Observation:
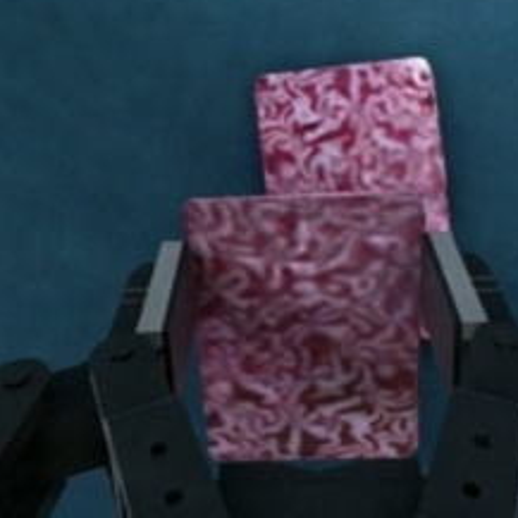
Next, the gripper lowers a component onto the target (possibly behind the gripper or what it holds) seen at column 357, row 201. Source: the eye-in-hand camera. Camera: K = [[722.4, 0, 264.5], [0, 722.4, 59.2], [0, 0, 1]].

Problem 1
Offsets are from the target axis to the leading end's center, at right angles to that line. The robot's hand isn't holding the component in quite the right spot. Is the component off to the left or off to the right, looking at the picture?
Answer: It's off to the left.
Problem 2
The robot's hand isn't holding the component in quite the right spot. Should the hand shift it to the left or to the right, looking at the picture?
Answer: It should shift it to the right.
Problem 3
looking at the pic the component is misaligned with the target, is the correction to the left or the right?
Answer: to the right
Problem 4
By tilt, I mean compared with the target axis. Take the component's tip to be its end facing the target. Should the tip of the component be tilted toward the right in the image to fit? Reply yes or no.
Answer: yes
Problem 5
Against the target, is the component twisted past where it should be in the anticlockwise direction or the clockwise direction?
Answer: clockwise
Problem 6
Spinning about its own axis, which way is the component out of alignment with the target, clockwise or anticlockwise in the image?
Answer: It's out clockwise.
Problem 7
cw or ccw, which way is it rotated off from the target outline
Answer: cw
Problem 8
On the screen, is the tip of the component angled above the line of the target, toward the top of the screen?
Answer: Yes
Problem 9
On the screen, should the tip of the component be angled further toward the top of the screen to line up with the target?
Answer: No
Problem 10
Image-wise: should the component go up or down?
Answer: Up
